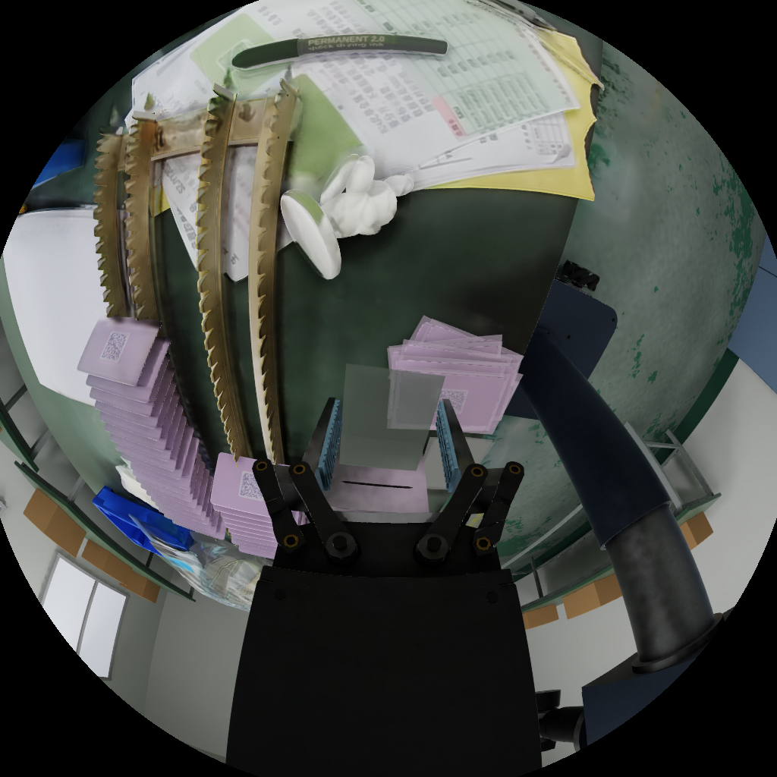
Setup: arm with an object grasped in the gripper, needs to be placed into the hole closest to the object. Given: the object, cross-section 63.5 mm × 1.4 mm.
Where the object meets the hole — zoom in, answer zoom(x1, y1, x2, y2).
zoom(290, 310, 490, 510)
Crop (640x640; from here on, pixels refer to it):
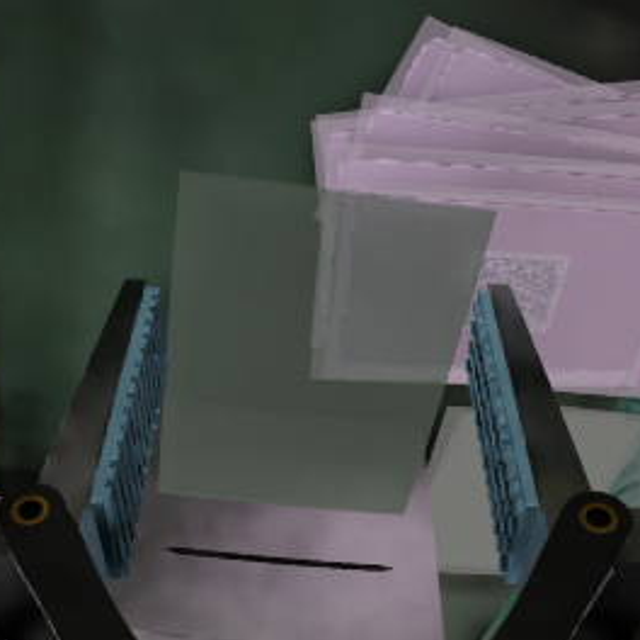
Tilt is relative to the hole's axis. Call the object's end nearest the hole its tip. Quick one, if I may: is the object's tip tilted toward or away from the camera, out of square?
Toward
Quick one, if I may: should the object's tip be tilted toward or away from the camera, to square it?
Away
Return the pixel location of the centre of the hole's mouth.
(280, 560)
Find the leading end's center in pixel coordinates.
(282, 505)
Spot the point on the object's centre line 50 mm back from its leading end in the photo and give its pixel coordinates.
(311, 354)
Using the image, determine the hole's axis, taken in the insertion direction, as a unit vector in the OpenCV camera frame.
[-0.14, 0.80, 0.59]
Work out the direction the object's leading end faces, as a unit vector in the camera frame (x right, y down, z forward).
[-0.15, 0.84, 0.52]
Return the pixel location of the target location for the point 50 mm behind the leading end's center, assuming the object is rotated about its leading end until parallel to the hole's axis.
(309, 366)
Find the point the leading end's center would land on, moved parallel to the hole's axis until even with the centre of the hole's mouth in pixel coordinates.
(271, 559)
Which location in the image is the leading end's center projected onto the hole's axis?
(291, 507)
